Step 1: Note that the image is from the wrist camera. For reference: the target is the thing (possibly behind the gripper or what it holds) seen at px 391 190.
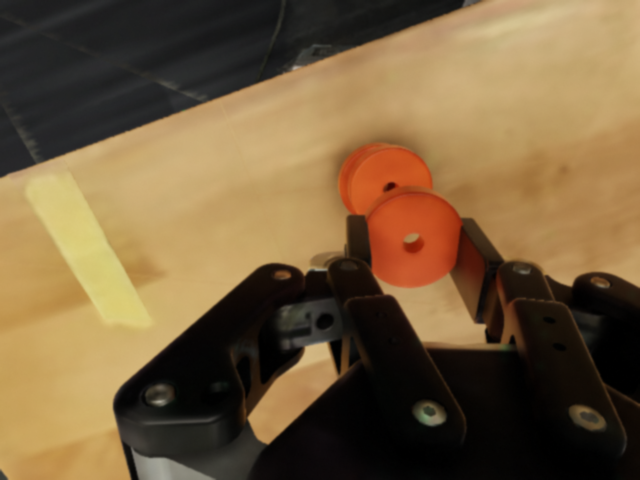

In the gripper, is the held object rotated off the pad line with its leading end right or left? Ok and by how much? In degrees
0°

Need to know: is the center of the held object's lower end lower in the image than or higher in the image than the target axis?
Lower

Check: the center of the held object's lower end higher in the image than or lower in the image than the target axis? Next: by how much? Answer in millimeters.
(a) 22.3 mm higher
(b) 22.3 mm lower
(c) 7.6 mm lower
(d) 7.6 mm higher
c

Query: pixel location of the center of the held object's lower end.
(408, 232)

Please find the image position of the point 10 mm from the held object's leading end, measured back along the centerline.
(412, 242)

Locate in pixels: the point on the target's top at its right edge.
(433, 189)

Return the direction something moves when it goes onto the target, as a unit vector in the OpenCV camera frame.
[-0.06, -0.35, 0.94]

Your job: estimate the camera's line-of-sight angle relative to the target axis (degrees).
19

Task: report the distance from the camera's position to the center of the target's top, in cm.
20.4 cm

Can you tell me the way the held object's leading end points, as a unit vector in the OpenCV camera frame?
[0.03, -0.37, 0.93]

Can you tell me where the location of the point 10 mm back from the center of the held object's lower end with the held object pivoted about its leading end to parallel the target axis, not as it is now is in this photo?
(415, 241)

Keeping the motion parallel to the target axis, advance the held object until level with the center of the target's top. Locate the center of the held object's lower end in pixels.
(389, 206)

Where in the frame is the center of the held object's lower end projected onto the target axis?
(410, 213)
